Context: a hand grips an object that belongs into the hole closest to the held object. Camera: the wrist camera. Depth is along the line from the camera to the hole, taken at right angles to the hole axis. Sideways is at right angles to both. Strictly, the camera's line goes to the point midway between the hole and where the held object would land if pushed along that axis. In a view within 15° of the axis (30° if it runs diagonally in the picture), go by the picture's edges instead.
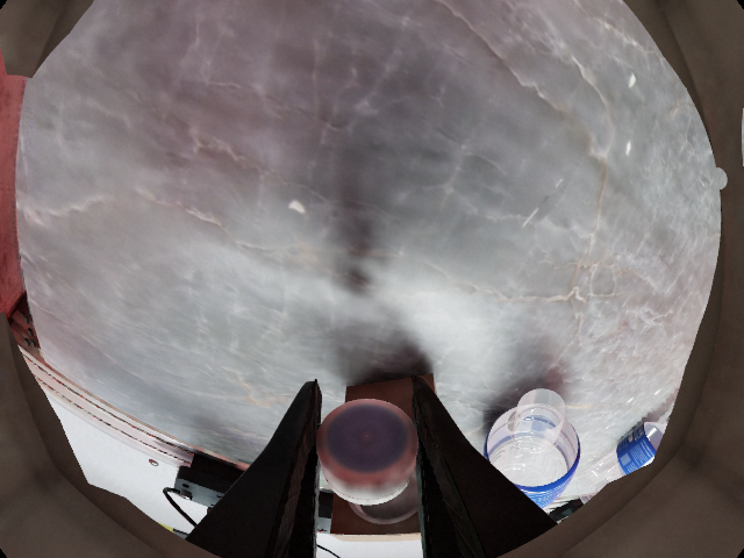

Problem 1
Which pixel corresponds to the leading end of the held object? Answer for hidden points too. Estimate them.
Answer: (368, 463)
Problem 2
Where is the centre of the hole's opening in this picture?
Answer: (386, 483)
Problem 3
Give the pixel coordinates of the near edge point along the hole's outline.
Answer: (409, 511)
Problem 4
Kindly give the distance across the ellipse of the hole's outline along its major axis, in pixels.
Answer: 77 px
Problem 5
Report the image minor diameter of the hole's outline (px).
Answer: 67 px
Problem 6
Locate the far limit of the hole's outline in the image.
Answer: (366, 458)
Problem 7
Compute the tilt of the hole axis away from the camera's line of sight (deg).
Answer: 24 deg
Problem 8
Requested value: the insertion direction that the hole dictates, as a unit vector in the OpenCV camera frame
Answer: [0.27, 0.81, 0.52]
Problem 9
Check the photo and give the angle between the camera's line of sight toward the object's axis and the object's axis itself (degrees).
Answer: 24 deg
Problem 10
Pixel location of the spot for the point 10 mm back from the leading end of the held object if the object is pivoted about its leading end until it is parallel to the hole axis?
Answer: (358, 451)
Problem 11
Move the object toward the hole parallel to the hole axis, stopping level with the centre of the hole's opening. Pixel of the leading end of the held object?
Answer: (387, 488)
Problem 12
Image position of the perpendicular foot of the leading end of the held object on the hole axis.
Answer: (367, 458)
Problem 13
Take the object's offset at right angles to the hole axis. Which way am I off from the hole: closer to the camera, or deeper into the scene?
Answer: Closer to the camera.
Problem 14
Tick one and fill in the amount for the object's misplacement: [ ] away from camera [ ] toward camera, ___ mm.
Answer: Toward camera, 1.8 mm
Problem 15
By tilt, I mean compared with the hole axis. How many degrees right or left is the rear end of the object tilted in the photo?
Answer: 13° right.
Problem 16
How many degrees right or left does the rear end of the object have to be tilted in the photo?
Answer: 13° left.
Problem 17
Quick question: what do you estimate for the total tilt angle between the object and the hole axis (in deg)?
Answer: 15 deg
